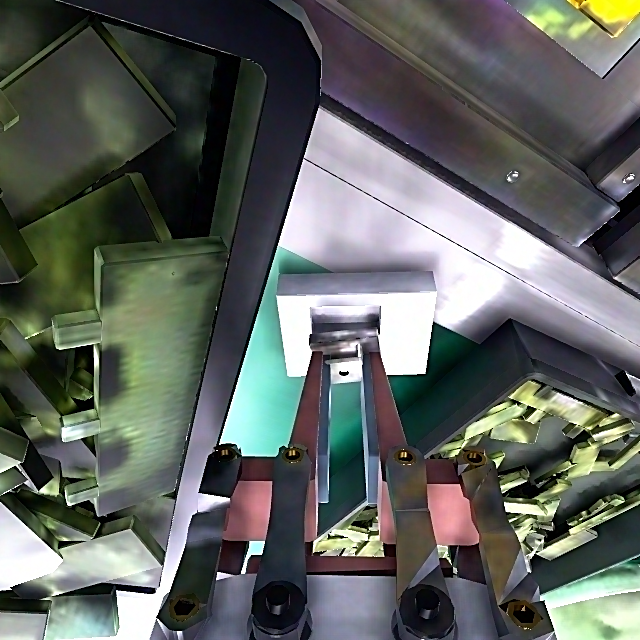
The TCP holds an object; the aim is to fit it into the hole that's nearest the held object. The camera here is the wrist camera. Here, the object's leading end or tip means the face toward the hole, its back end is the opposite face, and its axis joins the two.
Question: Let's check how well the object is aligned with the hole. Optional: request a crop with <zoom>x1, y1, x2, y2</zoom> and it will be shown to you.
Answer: <zoom>290, 290, 420, 420</zoom>
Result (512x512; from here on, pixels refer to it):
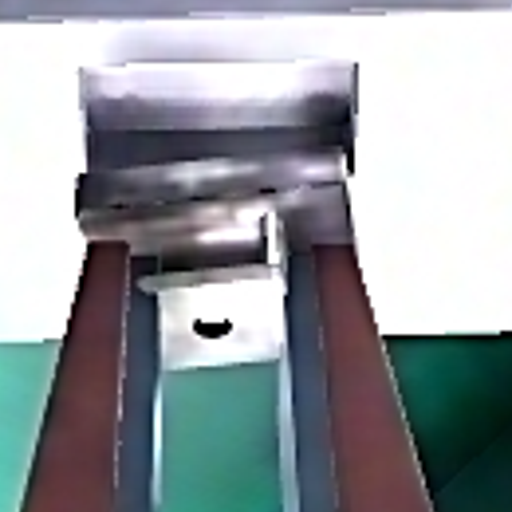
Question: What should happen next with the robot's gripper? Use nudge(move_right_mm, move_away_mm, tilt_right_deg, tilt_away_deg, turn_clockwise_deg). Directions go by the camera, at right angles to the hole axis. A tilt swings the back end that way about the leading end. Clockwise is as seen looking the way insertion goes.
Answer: nudge(0.1, -2.1, 1, -1, 8)
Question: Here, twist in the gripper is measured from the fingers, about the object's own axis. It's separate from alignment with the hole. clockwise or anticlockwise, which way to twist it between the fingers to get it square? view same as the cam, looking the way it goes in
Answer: clockwise
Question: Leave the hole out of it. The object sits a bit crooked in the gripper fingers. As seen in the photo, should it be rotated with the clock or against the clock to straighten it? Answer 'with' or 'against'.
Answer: with
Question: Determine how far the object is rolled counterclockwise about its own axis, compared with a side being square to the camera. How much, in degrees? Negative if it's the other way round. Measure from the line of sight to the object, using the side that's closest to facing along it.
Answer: 8
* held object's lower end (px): (219, 211)
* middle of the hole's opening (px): (218, 124)
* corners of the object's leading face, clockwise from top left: (74, 174), (343, 144), (359, 247), (103, 273)
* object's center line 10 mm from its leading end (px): (220, 287)
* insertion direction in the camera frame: [0.02, -0.70, 0.71]
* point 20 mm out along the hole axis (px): (222, 269)
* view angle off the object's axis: 48°
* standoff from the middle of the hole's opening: 0.010 m
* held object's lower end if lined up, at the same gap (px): (220, 196)
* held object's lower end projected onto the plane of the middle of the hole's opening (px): (217, 138)
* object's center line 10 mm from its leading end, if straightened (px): (221, 286)
